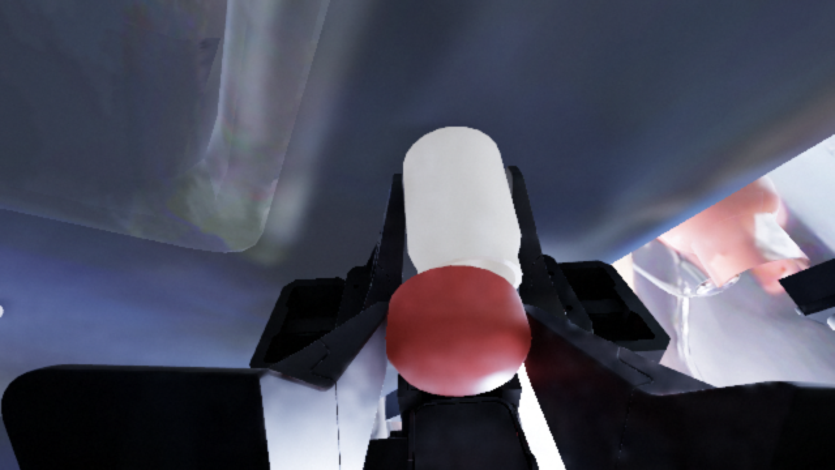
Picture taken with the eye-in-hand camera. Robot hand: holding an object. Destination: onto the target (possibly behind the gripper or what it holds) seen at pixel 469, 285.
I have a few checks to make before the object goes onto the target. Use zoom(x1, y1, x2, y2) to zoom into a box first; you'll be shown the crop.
zoom(320, 210, 570, 460)
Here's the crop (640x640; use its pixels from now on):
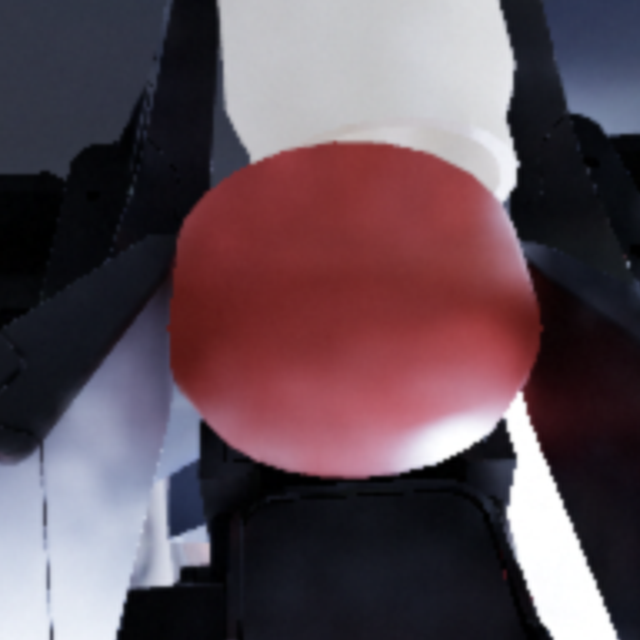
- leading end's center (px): (343, 269)
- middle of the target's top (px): (383, 192)
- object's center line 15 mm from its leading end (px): (354, 377)
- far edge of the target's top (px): (388, 249)
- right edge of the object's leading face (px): (517, 251)
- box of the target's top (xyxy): [253, 118, 517, 250]
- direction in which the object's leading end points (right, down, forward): [0.01, -0.59, 0.80]
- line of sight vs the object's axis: 50°
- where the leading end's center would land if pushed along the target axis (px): (335, 198)
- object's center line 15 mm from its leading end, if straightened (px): (358, 395)
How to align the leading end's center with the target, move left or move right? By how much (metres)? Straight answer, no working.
right, 0.006 m
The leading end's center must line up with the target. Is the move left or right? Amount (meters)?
right, 0.006 m
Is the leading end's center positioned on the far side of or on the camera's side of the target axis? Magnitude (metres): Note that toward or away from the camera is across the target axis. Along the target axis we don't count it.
0.000 m
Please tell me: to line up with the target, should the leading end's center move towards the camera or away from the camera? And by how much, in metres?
0.000 m
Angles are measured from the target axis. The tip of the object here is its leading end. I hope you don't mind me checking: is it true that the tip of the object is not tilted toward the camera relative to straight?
Yes
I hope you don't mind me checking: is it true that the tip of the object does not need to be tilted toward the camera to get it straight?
No
